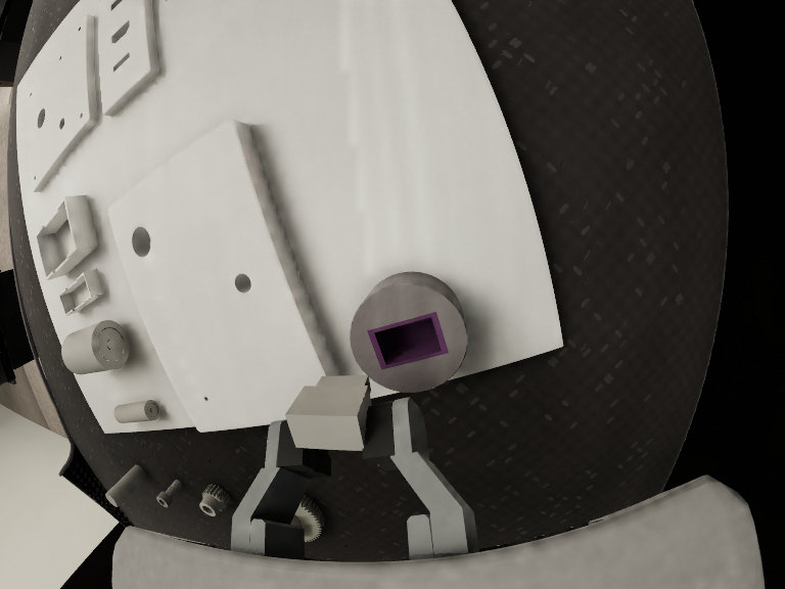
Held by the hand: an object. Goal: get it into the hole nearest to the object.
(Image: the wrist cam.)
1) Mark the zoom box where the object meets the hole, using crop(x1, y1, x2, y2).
crop(270, 240, 490, 460)
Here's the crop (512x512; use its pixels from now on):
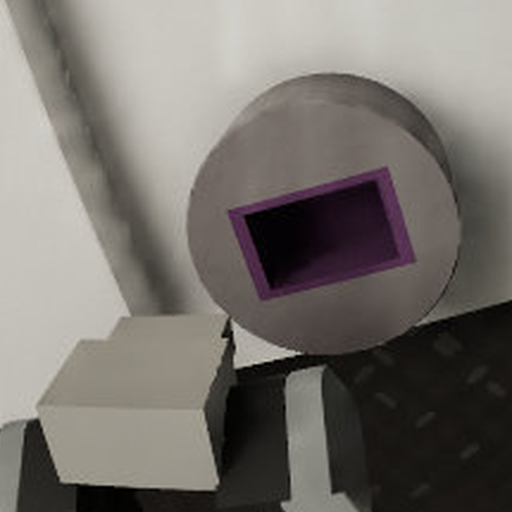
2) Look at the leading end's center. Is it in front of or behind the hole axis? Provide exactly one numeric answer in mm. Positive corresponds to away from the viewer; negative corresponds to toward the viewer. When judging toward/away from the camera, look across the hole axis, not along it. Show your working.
Leading end at (178, 339), hole at (321, 237)
Gap along the axis ≈ 26.8 mm
Pushed straight in, it lands at (216, 264)
Its miss has a component of 61.3 px away from the viewer
Scale that way ≈ 5.22 px/mm
Offset = 61.3 / 5.22 = 11.7 mm
So: +11.7
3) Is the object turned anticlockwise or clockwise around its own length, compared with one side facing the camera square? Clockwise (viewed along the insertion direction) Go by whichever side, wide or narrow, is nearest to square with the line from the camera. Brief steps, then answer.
Across its leading end, its midline runs from (125, 339) to (234, 338)
Square to the camera, that would run from (127, 314) to (230, 363)
So it's rolled about 31° anticlockwise
So: anticlockwise
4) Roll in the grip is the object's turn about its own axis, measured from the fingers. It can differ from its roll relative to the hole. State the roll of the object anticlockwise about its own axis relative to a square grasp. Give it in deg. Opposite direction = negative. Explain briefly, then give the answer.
Across its leading end, its midline runs from (125, 339) to (234, 338)
Square in the fingers, that would run from (129, 349) to (231, 328)
So it's rolled about 12° clockwise
So: -12
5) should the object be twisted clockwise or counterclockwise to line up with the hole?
counterclockwise
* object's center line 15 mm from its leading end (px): (151, 398)
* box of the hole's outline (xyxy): [243, 179, 400, 290]
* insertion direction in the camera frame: [0.12, -0.25, 0.96]
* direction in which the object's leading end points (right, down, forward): [0.13, -0.28, 0.95]
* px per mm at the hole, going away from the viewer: 5.4
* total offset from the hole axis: 19.5 mm
